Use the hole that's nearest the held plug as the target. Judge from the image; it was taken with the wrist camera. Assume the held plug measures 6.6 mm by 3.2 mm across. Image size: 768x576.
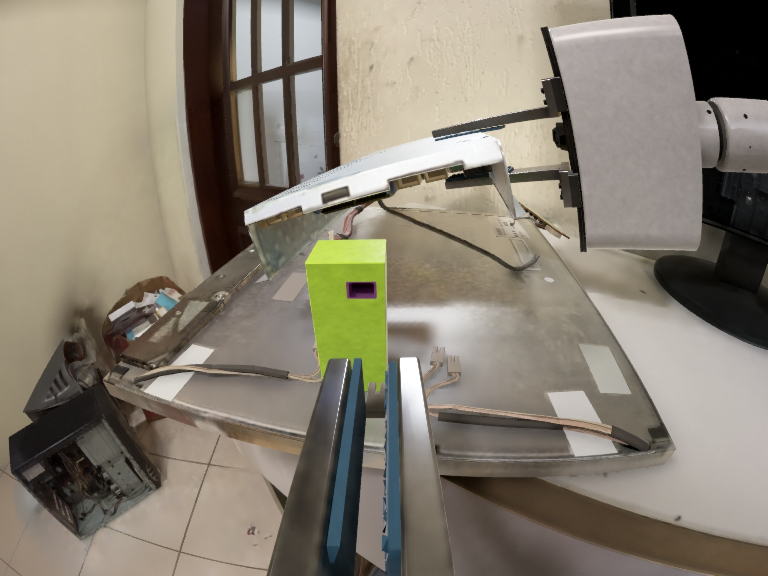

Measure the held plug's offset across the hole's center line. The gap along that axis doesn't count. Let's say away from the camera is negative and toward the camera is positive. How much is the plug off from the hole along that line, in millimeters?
-14.3 mm
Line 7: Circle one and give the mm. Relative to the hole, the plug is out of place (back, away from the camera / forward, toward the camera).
Back, away from the camera, 14.3 mm
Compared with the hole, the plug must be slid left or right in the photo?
Left
